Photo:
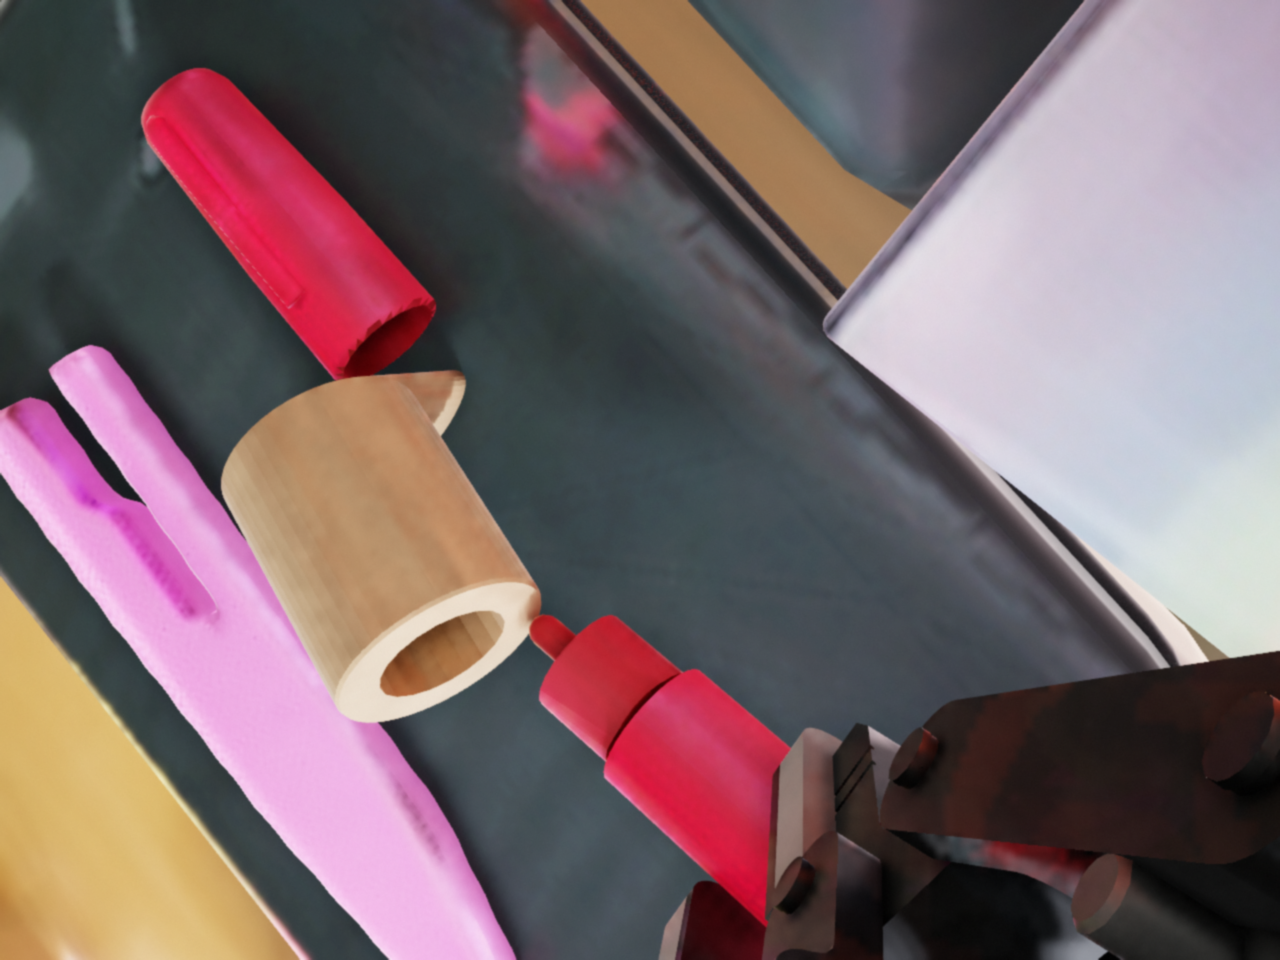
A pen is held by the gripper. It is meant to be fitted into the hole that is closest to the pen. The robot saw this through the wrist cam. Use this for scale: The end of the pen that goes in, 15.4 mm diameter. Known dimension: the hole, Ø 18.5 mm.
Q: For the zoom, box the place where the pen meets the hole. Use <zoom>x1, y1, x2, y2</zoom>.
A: <zoom>310, 370, 860, 920</zoom>
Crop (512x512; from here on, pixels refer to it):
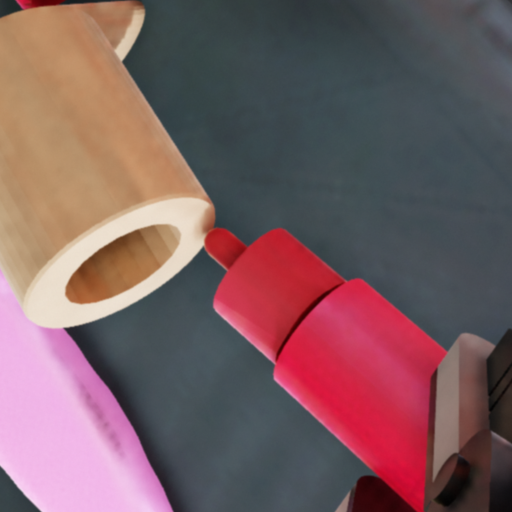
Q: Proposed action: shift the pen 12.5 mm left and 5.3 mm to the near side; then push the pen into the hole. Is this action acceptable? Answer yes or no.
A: No. Tilt the pen's back end 15 degrees left and 2 degrees to the far side, pivoting on its leading end. Then make that move, and guide it straight in.
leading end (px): [208, 233]
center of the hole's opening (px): [124, 264]
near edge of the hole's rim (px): [108, 243]
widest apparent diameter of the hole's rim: 131 px
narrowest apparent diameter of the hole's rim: 50 px
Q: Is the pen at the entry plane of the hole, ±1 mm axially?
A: yes
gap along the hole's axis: 0.6 mm
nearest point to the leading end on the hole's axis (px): [126, 268]
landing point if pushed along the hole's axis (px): [206, 230]
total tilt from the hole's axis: 15 degrees
